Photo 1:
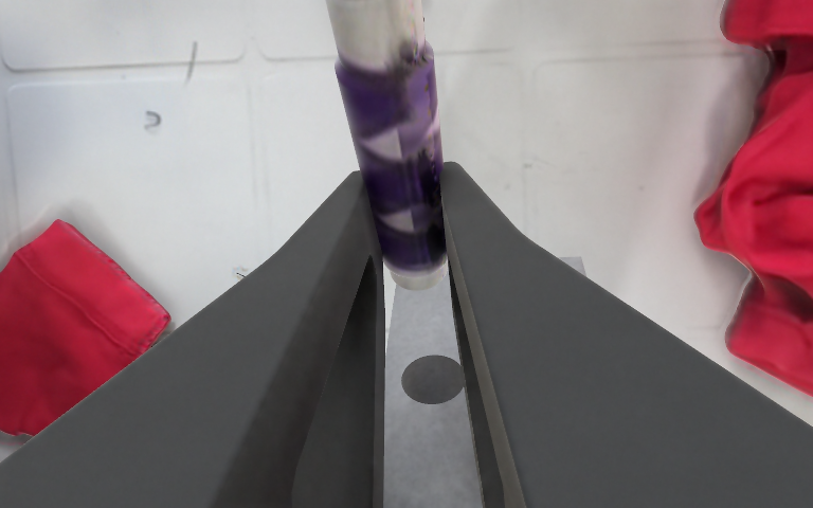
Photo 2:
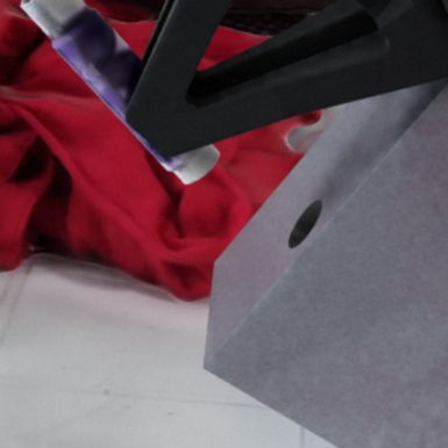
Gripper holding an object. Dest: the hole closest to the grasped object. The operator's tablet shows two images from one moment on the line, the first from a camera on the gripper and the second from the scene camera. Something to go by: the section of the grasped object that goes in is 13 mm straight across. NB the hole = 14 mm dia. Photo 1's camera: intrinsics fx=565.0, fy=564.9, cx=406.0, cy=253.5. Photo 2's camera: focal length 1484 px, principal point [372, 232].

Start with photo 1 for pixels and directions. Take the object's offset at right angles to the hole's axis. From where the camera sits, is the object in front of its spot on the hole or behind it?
behind
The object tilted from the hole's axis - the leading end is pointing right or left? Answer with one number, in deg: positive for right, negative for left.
2
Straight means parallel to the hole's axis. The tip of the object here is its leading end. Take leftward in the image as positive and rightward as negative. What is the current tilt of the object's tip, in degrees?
-2°
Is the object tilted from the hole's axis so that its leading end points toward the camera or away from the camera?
away
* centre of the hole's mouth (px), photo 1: [433, 378]
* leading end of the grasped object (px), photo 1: [418, 267]
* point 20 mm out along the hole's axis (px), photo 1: [425, 310]
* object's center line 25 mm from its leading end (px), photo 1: [402, 172]
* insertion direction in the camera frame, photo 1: [0.10, 0.80, 0.59]
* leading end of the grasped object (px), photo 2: [201, 167]
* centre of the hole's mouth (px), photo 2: [305, 223]
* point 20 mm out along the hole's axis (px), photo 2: [238, 181]
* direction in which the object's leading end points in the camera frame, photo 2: [0.59, 0.69, 0.42]
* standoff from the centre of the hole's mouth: 29.3 mm
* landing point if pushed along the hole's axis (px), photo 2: [300, 231]
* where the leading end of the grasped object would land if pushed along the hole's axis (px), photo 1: [430, 371]
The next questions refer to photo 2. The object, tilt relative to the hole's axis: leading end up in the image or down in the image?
down
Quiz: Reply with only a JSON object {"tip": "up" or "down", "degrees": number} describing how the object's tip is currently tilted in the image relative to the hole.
{"tip": "down", "degrees": 14}
